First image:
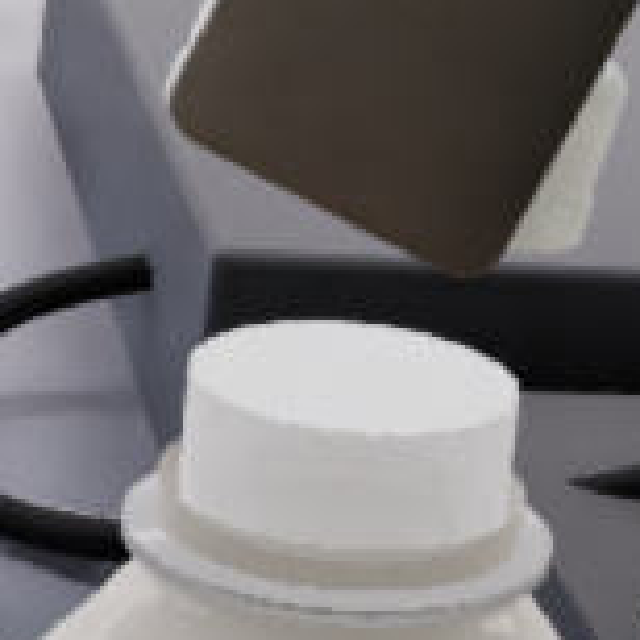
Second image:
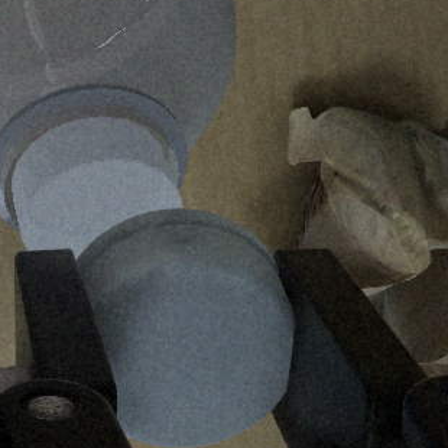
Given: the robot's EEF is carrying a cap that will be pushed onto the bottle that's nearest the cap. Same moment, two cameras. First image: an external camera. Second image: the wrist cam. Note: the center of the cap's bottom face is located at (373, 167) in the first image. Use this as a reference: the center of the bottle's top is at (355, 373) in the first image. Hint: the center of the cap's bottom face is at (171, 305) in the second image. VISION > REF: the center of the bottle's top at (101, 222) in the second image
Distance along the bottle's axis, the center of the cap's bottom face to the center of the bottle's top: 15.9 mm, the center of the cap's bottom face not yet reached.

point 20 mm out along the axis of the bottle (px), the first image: (386, 86)
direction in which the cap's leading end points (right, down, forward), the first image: [-0.36, 0.93, 0.12]
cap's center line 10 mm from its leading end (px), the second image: (185, 352)
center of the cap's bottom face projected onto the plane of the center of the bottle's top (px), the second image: (143, 220)
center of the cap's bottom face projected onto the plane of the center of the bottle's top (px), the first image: (347, 400)

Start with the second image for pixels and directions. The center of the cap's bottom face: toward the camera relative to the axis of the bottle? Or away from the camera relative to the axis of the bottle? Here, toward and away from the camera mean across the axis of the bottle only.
away

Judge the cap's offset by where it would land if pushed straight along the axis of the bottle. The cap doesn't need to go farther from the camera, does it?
No, it doesn't.

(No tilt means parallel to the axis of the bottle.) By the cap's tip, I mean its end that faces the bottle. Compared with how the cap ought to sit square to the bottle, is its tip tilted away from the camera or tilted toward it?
Away from the camera

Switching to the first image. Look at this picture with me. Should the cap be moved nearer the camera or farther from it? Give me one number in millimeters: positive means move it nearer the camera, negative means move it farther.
-5.7 mm

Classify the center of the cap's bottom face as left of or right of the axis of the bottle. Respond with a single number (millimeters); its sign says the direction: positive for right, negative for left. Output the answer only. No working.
-0.3

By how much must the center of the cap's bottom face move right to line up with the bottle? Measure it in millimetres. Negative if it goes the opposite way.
0.3
